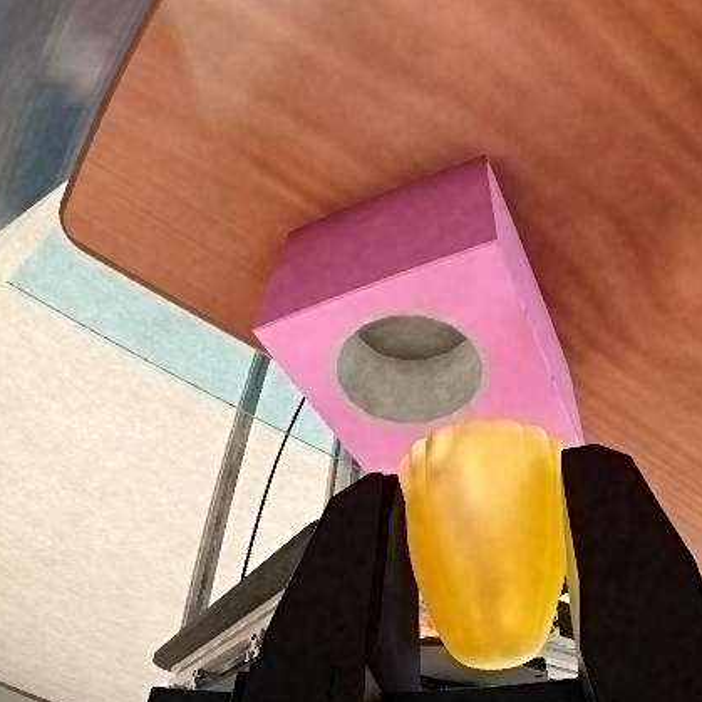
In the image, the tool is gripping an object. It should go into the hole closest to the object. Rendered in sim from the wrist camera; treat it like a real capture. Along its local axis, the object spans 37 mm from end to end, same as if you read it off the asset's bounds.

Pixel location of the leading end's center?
(482, 467)

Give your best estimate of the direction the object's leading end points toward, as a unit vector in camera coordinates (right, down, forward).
[-0.04, -0.77, 0.63]

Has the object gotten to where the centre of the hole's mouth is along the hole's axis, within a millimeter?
No

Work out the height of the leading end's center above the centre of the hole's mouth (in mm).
29 mm

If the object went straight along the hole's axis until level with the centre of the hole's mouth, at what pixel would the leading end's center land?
(476, 362)

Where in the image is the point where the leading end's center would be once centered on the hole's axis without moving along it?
(402, 478)

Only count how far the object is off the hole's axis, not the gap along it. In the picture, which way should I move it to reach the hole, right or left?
left

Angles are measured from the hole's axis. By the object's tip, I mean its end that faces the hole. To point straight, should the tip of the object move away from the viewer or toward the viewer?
away

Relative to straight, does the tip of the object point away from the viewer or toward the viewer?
toward

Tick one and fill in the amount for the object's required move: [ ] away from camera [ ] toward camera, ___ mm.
Away from camera, 3 mm

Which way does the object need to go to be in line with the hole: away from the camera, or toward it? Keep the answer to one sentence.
It needs to go away from the camera.
